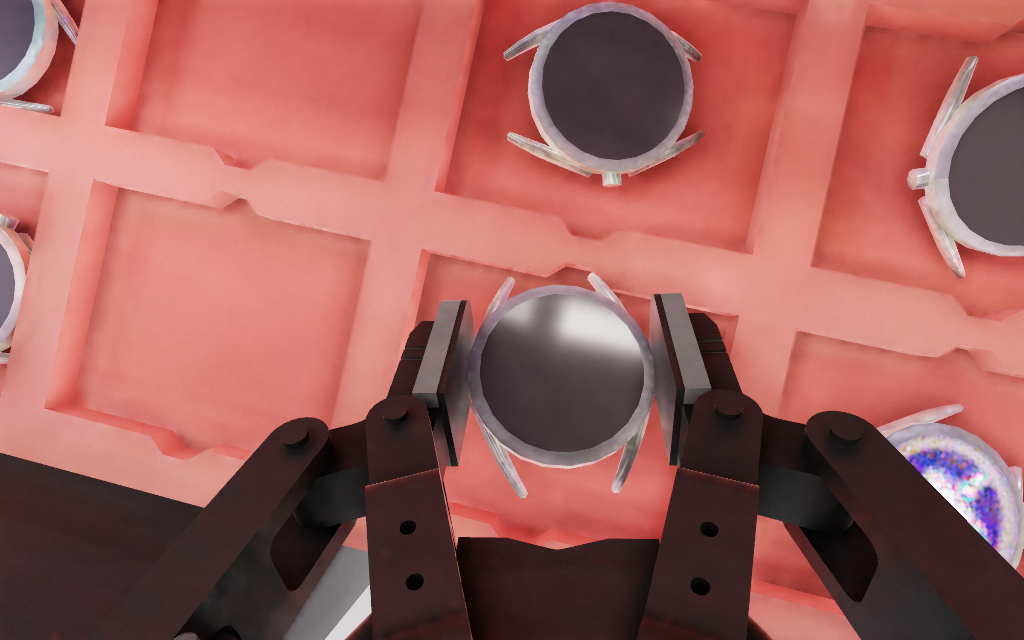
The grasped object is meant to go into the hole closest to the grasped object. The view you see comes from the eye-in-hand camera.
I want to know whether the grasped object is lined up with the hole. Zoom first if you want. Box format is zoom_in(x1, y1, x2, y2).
zoom_in(190, 30, 800, 640)
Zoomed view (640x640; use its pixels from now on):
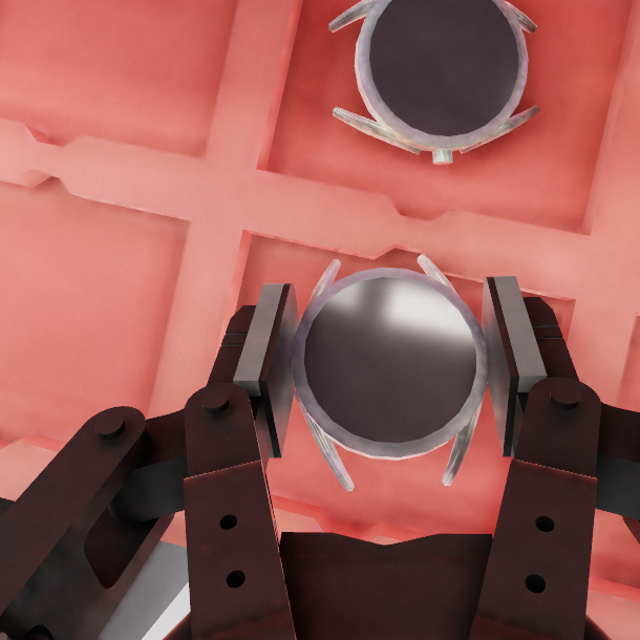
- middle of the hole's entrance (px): (375, 395)
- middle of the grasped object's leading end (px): (387, 368)
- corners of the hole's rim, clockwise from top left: (246, 211), (581, 282), (513, 586), (182, 499)
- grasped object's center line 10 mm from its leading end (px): (389, 356)
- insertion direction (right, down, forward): [0.11, 0.02, 0.99]
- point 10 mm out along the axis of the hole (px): (374, 400)
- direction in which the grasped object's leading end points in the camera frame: [0.01, 0.36, 0.93]

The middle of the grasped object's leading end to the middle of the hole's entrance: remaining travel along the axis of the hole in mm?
Hard to tell from nearly end-on: probably 6 to 24 mm. A look from the side would help.
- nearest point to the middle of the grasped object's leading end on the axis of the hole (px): (373, 401)
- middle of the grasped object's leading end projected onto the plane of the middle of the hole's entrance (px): (388, 363)
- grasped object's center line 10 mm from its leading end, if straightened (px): (386, 371)

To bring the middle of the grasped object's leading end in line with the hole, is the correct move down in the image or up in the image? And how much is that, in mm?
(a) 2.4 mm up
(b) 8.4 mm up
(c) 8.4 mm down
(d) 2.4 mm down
c

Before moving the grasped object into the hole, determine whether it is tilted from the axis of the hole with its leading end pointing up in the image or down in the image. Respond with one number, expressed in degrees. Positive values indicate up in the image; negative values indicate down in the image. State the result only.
-20

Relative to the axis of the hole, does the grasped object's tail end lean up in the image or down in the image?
up

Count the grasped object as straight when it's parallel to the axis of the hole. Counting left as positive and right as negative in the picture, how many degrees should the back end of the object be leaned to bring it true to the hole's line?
5°

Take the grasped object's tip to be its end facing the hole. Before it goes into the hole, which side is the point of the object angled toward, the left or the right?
It's angled toward the left.
